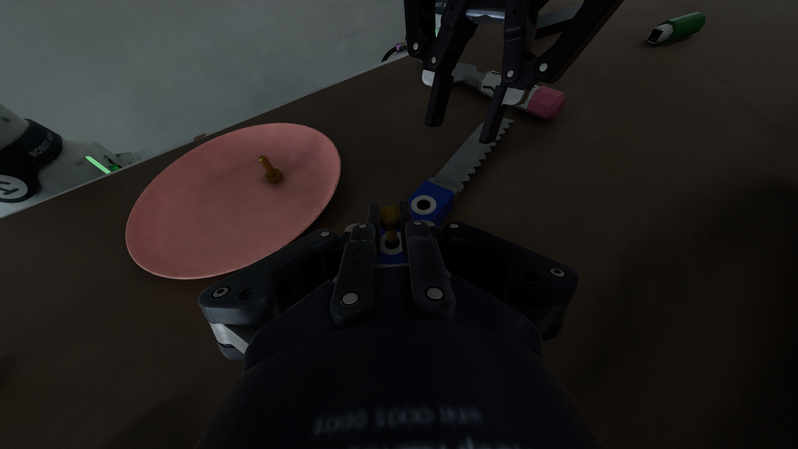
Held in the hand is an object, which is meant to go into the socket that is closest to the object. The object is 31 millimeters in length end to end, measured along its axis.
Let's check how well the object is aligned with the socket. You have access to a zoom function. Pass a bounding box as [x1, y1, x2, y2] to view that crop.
[350, 190, 450, 290]
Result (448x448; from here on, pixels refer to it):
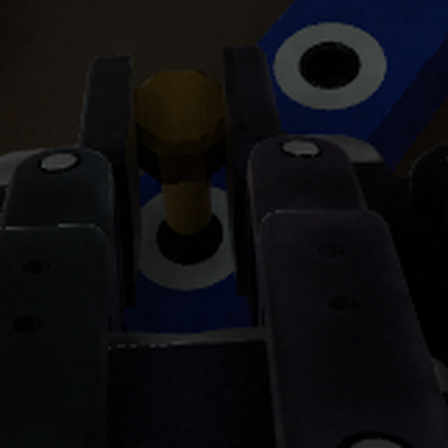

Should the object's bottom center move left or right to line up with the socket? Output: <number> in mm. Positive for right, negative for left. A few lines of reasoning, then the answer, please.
Bottom at [188, 219], socket at [189, 235]
Gap along the axis ≈ 2.0 mm
Pushed straight in, it lands at [190, 226]
Its miss has a component of 2.5 px right
Scale that way ≈ 5.83 px/mm
Offset = 2.5 / 5.83 = 0.4 mm
Answer: -0.4

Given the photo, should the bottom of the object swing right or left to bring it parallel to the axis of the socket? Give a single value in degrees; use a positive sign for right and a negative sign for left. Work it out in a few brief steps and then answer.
Bottom at [188, 219]
30 mm back along its center line: [179, 108]
If it were straight, that would be at [163, 112]
The difference has a component of 16.2 px right
At about 6.72 px/mm, that's 16.2 / 6.72 = 2.4 mm
Its rear end leans asin(2.4 / 30) = 5° that way, so its bottom points left
Answer: 5

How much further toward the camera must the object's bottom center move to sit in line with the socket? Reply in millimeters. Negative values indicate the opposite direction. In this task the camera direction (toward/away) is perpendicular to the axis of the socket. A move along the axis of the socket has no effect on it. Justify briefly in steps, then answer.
Bottom at [188, 219], socket at [189, 235]
Gap along the axis ≈ 2.0 mm
Pushed straight in, it lands at [190, 226]
Its miss has a component of 8.6 px away from the camera
Scale that way ≈ 4.96 px/mm
Offset = 8.6 / 4.96 = 1.7 mm
Answer: 1.7
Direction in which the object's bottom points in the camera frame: [0.02, 0.60, 0.80]
